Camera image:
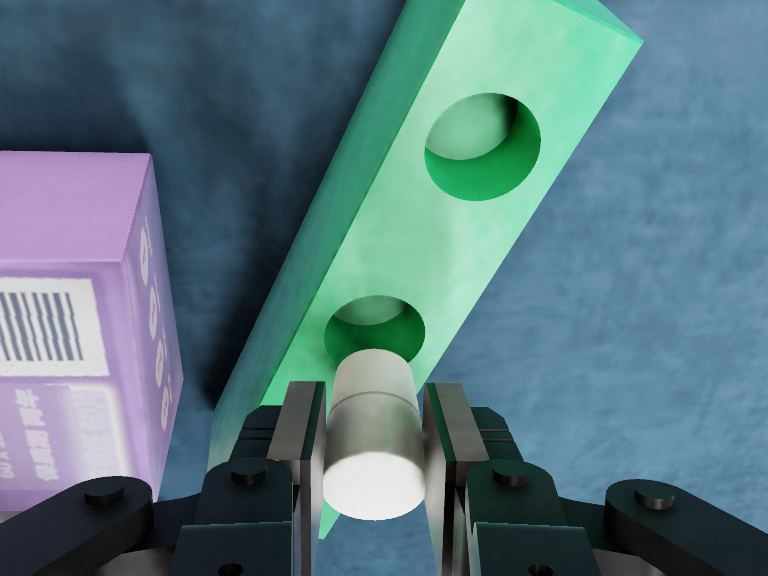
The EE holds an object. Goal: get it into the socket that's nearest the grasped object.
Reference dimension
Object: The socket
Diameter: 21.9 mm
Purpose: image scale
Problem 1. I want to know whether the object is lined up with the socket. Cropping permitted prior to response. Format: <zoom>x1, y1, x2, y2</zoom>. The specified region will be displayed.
<zoom>300, 220, 570, 490</zoom>
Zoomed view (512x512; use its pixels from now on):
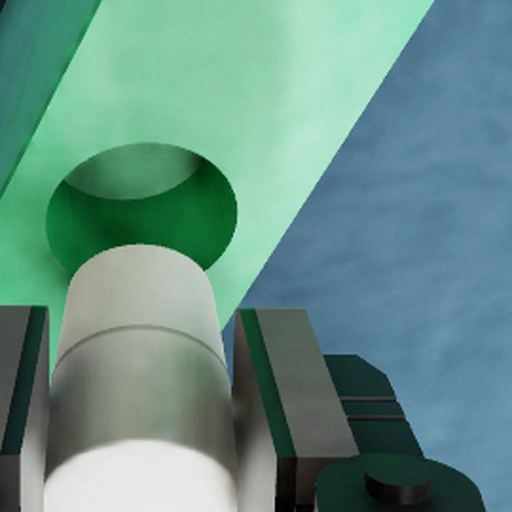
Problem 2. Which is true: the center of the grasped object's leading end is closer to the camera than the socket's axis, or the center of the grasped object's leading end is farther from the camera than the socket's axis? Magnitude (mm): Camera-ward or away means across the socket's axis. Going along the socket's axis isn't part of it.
farther, 8.0 mm
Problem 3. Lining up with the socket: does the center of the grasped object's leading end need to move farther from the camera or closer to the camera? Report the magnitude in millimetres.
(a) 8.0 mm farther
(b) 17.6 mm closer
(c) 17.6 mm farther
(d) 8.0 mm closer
d
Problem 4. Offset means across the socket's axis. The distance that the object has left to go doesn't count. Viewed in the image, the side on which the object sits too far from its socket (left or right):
Left
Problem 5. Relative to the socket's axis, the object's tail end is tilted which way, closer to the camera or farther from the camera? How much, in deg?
farther, 2°
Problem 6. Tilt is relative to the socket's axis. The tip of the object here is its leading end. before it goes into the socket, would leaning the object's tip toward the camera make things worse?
yes
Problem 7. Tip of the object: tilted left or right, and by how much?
Right by 5°
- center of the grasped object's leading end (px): (140, 295)
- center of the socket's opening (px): (142, 221)
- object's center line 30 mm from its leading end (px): (140, 509)
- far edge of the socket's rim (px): (151, 292)
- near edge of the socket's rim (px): (131, 143)
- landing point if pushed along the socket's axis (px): (137, 275)
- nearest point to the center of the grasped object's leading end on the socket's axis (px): (145, 241)
